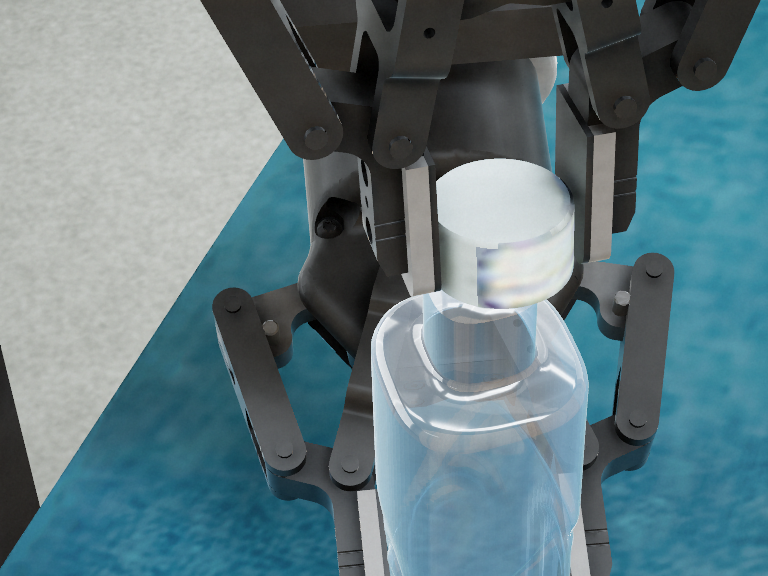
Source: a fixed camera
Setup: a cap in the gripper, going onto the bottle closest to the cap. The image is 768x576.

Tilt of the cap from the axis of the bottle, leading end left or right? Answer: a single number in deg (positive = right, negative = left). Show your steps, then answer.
Leading end at [500, 262]
10 mm back along its center line: [499, 228]
If it were straight, that would be at [501, 231]
The difference has a component of 1.6 px left
At about 4.37 px/mm, that's 1.6 / 4.37 = 0.4 mm
Its rear end leans asin(0.4 / 10) = 2° that way, so its leading end points right
Answer: 2
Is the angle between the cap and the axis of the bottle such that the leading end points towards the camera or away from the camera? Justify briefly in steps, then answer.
If it were straight, the cap would be seen about 45° from end-on
It's seen about 52° from end-on
Its rear end leans 52 - 45 = 7° away from the camera, so its leading end points towards the camera
Answer: Towards
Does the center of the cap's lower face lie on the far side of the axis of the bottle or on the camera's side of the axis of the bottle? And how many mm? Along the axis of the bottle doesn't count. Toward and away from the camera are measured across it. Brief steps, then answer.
Leading end at [500, 262], bottle at [479, 279]
Gap along the axis ≈ 2.3 mm
Pushed straight on, it lands at [500, 269]
Its miss has a component of 10.4 px away from the camera
Scale that way ≈ 3.06 px/mm
Offset = 10.4 / 3.06 = 3.4 mm
Answer: 3.4 mm to the far side
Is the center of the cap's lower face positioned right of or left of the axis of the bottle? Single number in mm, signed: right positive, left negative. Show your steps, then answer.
Leading end at [500, 262], bottle at [479, 279]
Gap along the axis ≈ 2.3 mm
Pushed straight on, it lands at [500, 269]
Its miss has a component of 20.4 px right
Scale that way ≈ 4.3 px/mm
Offset = 20.4 / 4.3 = 4.7 mm
Answer: 4.7
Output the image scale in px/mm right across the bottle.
4.3
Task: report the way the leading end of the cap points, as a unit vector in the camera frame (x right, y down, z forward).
[0.06, 0.78, 0.62]
